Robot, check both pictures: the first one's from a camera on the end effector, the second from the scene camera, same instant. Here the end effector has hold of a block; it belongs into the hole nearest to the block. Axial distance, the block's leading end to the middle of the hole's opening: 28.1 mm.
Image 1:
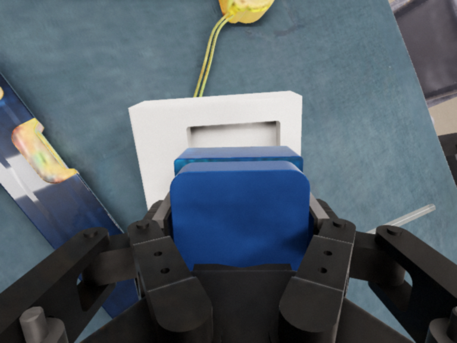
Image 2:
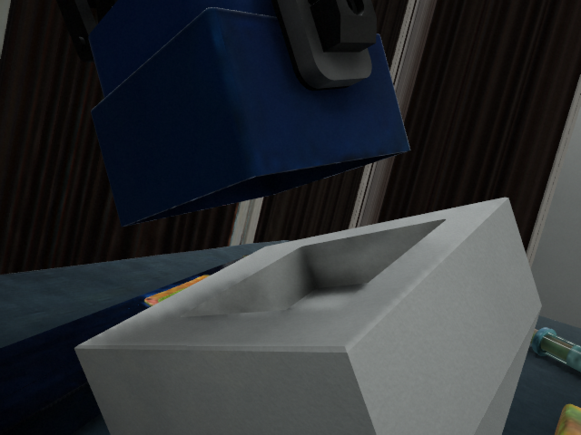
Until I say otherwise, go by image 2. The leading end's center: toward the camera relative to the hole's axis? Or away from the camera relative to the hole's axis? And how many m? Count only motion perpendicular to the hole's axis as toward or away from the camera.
Toward, 0.0065 m
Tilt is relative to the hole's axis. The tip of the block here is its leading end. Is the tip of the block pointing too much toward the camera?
Yes
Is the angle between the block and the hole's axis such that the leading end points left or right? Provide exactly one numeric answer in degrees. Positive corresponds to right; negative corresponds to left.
-5
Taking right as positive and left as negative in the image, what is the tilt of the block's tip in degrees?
-5°
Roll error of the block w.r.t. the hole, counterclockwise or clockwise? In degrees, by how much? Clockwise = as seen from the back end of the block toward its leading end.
Clockwise, 2 degrees
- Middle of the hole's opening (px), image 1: [235, 168]
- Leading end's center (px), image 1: [237, 196]
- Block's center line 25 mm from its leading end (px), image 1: [238, 211]
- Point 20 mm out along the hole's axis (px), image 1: [236, 178]
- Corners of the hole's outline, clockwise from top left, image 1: [185, 126], [280, 120], [280, 205], [196, 210]
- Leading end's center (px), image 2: [265, 188]
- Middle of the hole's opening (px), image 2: [314, 267]
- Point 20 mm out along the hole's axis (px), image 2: [292, 206]
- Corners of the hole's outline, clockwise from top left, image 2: [177, 317], [301, 246], [448, 218], [338, 306]
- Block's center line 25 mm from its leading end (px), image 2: [243, 105]
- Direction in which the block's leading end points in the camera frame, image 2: [0.26, 0.97, 0.00]
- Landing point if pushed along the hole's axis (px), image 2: [298, 278]
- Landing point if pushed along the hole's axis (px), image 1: [236, 179]
